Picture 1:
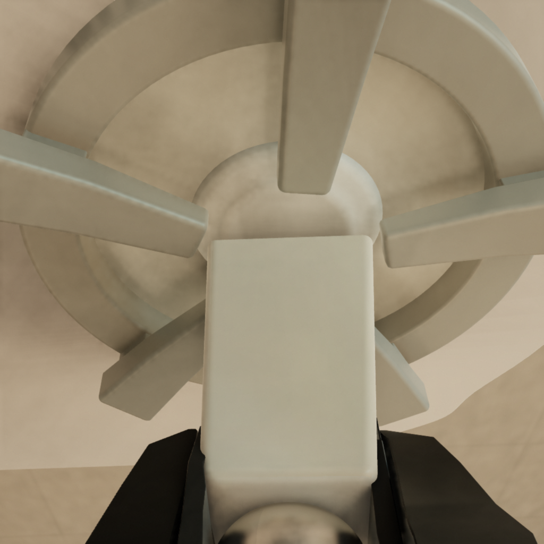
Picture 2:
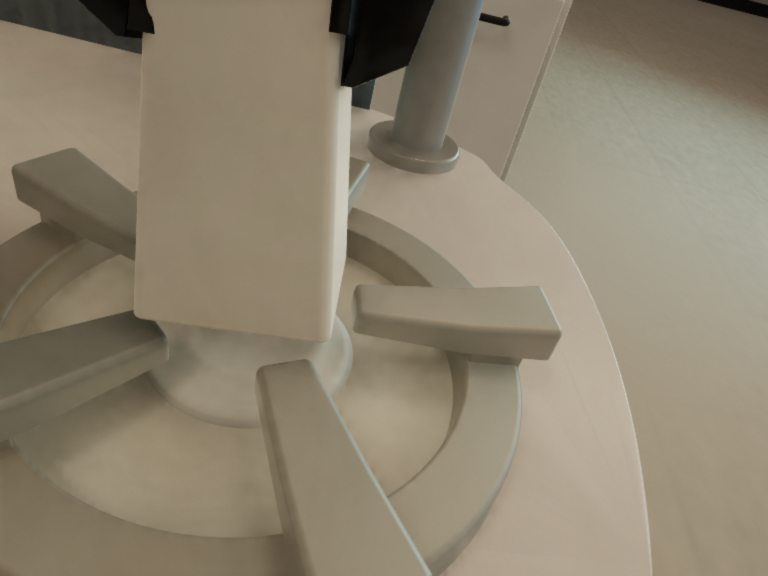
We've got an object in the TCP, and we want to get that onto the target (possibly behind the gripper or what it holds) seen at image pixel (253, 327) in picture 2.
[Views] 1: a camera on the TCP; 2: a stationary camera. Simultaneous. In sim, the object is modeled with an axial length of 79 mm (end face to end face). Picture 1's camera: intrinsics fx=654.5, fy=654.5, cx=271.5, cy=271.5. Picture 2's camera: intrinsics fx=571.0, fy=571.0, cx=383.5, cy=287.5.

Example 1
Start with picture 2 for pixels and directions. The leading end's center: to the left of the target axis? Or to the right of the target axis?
Left
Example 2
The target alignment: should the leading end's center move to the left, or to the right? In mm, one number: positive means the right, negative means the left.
0.8
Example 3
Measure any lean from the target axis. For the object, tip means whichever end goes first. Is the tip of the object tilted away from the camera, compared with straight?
No
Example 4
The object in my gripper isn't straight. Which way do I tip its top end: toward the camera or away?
Toward the camera.
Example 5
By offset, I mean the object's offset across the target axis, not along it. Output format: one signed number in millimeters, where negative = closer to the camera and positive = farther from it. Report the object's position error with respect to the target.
-4.5
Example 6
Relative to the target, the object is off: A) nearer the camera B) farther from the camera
A
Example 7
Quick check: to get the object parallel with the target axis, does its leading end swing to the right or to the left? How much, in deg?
Left, 2°
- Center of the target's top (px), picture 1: (287, 236)
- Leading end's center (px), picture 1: (292, 299)
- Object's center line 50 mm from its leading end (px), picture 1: (291, 483)
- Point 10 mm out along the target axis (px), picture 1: (289, 264)
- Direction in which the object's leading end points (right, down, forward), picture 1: [0.03, -0.61, 0.79]
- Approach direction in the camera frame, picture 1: [-0.04, -0.70, 0.72]
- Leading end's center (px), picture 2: (253, 282)
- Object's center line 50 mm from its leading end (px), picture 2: (261, 23)
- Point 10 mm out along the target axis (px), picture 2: (255, 295)
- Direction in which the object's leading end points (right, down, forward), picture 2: [-0.14, 0.85, 0.51]
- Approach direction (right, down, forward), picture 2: [-0.20, 0.77, 0.61]
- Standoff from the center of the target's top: 17.3 mm
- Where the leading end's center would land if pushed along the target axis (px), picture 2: (248, 341)
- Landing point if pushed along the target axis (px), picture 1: (288, 250)
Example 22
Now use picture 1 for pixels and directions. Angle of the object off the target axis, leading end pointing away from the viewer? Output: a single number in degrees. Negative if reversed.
7
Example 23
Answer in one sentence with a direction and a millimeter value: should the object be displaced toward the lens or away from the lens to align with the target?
It should be displaced 4.6 mm toward the lens.
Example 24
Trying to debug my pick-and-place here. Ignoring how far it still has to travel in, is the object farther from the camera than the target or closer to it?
Farther
